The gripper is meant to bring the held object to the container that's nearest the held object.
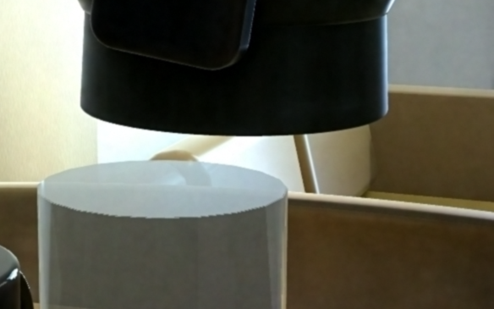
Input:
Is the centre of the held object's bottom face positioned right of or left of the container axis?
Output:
Right
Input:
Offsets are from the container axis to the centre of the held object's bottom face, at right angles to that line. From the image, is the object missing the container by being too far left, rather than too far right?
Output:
No
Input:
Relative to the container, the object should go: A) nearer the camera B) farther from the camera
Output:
B
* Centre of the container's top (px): (161, 186)
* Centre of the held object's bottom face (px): (231, 107)
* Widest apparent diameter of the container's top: 251 px
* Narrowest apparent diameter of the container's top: 58 px
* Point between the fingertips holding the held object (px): (230, 47)
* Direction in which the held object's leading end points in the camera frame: [0.00, 0.99, 0.17]
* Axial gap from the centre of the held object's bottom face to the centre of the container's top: 15.5 mm
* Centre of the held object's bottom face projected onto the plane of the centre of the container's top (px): (231, 203)
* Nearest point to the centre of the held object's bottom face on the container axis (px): (161, 95)
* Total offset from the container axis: 16.1 mm
